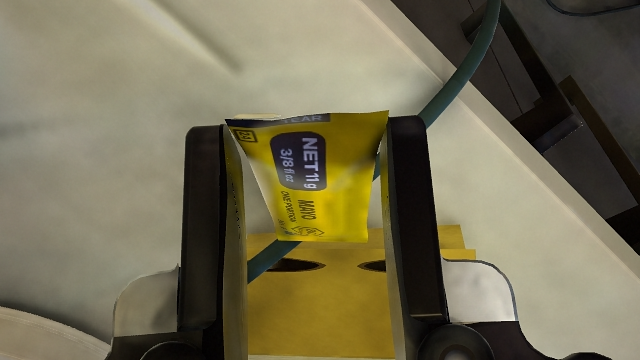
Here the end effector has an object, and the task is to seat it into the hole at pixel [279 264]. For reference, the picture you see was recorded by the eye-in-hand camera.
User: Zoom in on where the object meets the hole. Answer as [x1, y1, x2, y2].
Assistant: [170, 20, 460, 310]
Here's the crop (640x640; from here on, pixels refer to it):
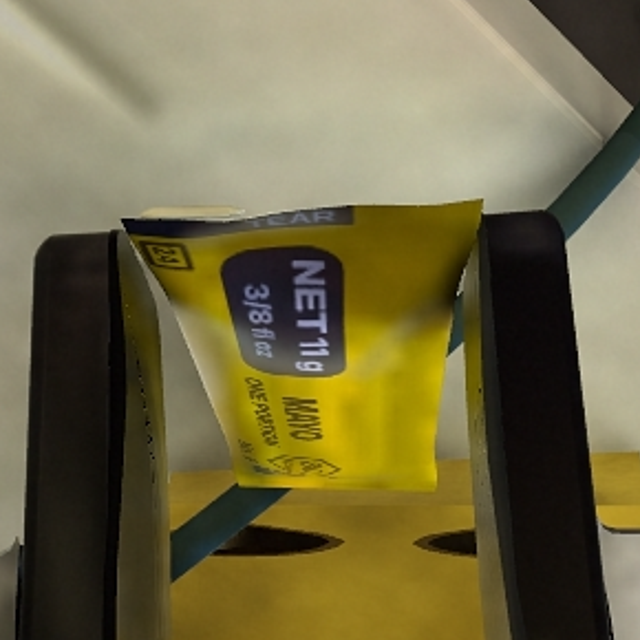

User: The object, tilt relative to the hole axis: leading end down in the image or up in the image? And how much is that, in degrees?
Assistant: up, 4°

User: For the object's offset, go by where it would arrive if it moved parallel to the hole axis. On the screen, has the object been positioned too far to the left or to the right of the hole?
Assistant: It has been positioned too far to the right.

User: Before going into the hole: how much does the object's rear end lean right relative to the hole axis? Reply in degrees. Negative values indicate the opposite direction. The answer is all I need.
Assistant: +6

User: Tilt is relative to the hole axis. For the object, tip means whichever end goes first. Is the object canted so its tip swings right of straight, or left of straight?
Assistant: Left

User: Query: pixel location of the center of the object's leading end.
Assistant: (336, 487)

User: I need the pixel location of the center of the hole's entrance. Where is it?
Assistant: (241, 539)

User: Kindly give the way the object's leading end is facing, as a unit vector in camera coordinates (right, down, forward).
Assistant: [0.03, 0.32, 0.95]

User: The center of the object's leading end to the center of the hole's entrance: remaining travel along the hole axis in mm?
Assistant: 29 mm

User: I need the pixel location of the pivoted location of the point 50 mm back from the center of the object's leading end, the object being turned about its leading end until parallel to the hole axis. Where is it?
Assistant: (276, 362)

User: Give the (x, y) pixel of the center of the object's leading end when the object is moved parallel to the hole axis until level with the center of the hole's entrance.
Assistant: (360, 538)

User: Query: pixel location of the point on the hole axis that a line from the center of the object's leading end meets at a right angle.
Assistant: (201, 489)
